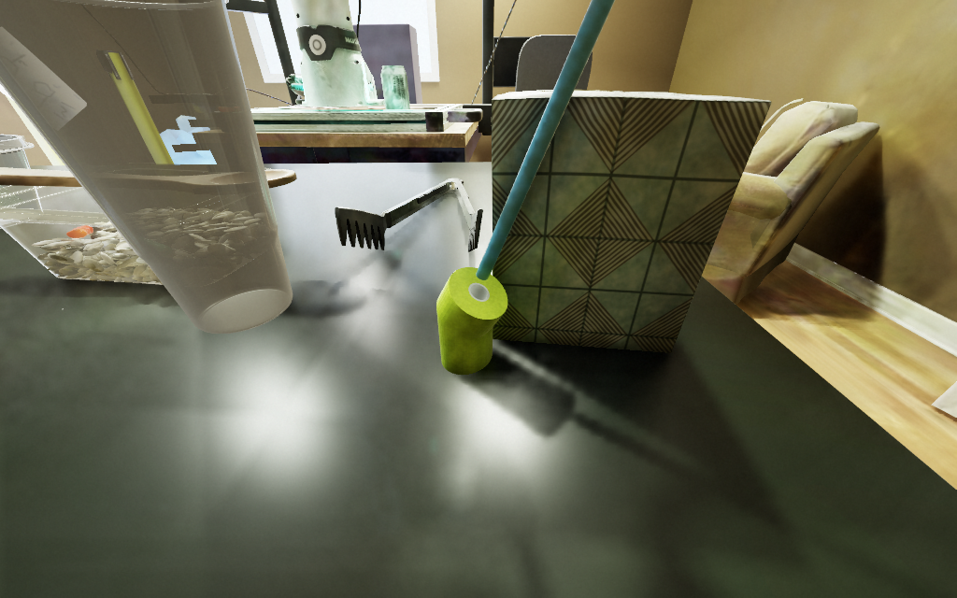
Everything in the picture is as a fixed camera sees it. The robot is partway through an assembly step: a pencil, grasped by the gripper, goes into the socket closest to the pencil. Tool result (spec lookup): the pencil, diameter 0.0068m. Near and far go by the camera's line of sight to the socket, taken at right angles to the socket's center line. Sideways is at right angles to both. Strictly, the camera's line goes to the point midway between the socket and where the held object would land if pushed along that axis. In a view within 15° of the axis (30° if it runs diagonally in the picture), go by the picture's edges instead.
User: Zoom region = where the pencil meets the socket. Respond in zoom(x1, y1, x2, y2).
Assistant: zoom(440, 210, 550, 320)
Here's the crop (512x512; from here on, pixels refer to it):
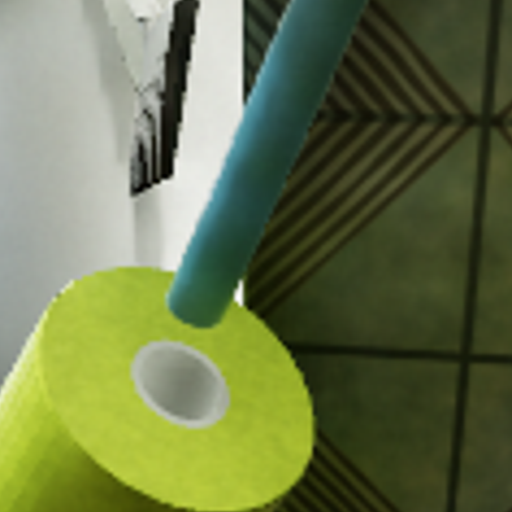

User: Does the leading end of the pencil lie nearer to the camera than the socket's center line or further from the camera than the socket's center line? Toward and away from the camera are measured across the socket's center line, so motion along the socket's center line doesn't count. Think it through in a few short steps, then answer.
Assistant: Leading end at [192, 314], socket at [181, 383]
Gap along the axis ≈ 5.2 mm
Pushed straight in, it lands at [172, 343]
Its miss has a component of 28.1 px further from the camera
Scale that way ≈ 6.39 px/mm
Offset = 28.1 / 6.39 = 4.4 mm
Answer: Further

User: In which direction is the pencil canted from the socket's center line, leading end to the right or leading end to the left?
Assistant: Right

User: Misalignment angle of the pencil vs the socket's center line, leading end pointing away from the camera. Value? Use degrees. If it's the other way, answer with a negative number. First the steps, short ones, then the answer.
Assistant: Leading end at [192, 314]
30 mm back along its center line: [298, 69]
If it were straight, that would be at [322, 116]
The difference has a component of 32.2 px further from the camera
At about 5.91 px/mm, that's 32.2 / 5.91 = 5.4 mm
Its rear end leans asin(5.4 / 30) = 10° that way, so its leading end points nearer to the camera
Answer: -10
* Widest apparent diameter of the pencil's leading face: 63 px
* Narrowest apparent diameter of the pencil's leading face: 33 px
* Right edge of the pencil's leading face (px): [219, 328]
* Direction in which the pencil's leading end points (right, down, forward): [-0.34, 0.75, 0.57]
